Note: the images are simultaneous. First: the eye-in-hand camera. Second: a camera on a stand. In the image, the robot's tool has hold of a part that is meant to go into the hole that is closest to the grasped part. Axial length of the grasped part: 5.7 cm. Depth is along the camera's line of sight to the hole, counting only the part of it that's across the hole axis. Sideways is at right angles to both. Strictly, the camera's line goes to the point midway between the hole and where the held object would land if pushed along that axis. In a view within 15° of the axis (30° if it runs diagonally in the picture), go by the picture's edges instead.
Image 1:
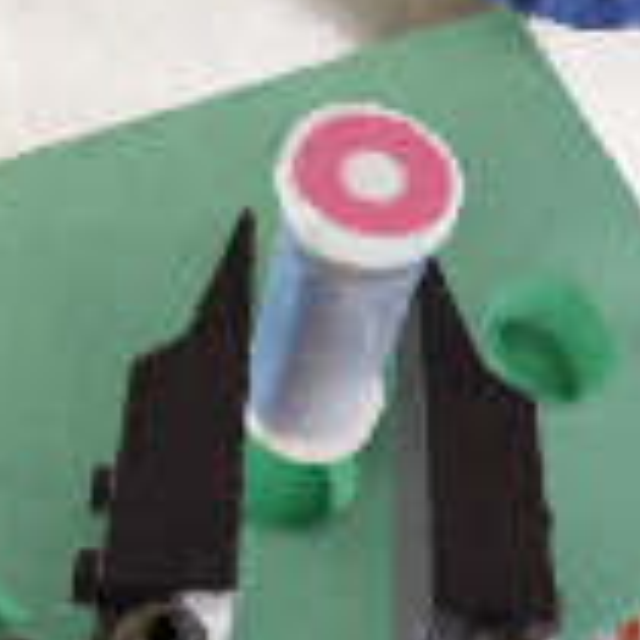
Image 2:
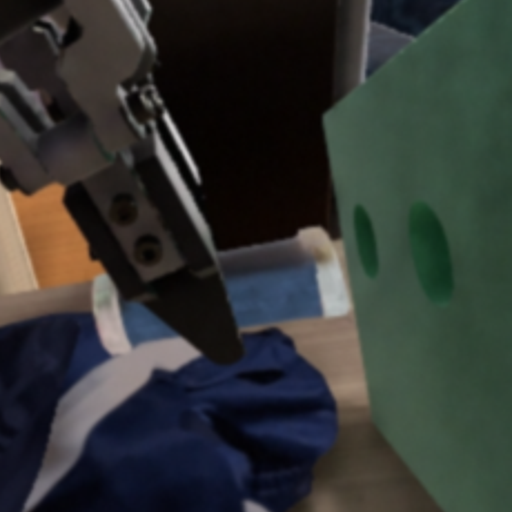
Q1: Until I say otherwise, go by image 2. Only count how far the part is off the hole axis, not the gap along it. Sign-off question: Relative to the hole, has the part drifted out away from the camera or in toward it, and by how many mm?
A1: Out away from the camera, 1.9 mm

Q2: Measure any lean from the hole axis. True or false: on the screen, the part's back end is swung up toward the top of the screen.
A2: False

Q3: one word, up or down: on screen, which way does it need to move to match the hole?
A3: up

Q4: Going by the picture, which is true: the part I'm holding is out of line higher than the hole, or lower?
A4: lower

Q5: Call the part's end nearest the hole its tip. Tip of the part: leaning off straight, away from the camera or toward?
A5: Toward

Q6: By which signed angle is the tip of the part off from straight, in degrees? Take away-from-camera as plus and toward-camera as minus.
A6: -4°
